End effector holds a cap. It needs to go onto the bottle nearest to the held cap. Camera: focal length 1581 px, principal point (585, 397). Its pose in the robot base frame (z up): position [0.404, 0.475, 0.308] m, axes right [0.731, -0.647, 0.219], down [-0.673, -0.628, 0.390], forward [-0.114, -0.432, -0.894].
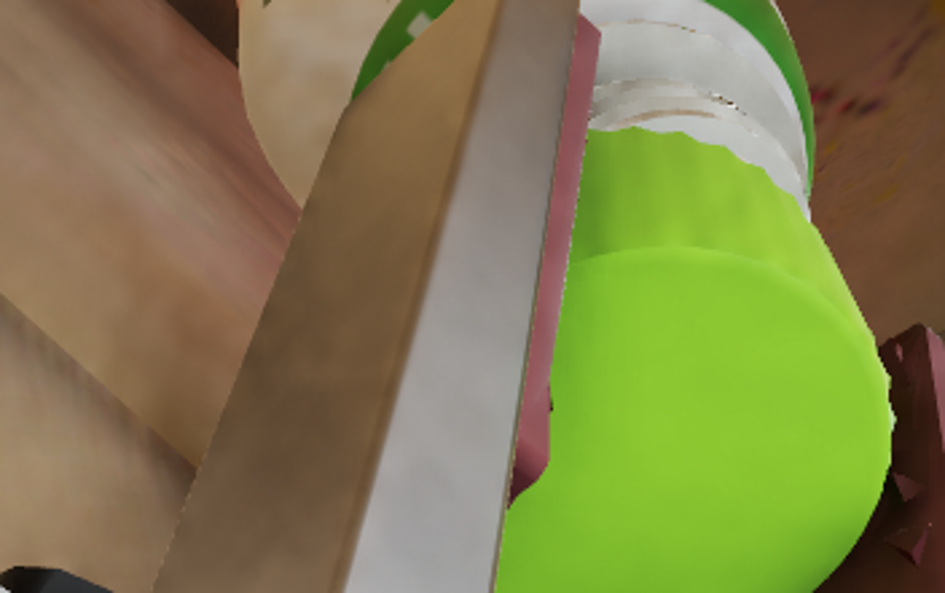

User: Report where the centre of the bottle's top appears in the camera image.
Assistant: (673, 261)
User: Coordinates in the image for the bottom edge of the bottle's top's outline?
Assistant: (670, 397)
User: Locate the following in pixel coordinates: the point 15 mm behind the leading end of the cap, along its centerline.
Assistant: (647, 461)
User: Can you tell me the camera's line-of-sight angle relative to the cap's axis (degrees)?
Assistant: 30 degrees
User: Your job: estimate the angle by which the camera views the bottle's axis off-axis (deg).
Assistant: 24 degrees
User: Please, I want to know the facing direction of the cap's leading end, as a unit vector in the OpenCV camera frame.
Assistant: [-0.12, -0.51, 0.85]
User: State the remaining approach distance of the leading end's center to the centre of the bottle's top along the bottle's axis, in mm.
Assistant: 23.3 mm
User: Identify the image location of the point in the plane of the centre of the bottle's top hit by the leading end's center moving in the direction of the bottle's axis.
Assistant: (547, 240)
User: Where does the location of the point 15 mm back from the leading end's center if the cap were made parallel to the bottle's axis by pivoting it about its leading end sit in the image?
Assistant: (672, 432)
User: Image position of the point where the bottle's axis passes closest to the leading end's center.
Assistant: (762, 364)
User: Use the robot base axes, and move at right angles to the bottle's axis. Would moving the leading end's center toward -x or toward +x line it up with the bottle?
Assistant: +x
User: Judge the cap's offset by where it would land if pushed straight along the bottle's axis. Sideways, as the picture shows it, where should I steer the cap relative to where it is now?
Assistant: Further right
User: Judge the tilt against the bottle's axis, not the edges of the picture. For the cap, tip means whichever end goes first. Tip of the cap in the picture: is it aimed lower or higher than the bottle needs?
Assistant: higher
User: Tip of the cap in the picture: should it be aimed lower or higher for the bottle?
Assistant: lower
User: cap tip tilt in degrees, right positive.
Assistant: 6
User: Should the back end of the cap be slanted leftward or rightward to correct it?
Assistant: It should be slanted rightward.
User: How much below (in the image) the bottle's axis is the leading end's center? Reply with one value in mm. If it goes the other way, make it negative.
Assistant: -2.5
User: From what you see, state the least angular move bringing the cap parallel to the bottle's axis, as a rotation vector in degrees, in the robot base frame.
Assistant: [-2, 9, 0]
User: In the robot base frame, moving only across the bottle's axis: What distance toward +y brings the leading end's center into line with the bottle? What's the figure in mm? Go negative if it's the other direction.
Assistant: -9.1
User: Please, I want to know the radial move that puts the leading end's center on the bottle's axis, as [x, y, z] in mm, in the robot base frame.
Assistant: [6.4, -9.1, 0.0]
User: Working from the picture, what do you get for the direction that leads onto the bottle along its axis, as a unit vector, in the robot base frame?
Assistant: [0.00, 0.00, -1.00]
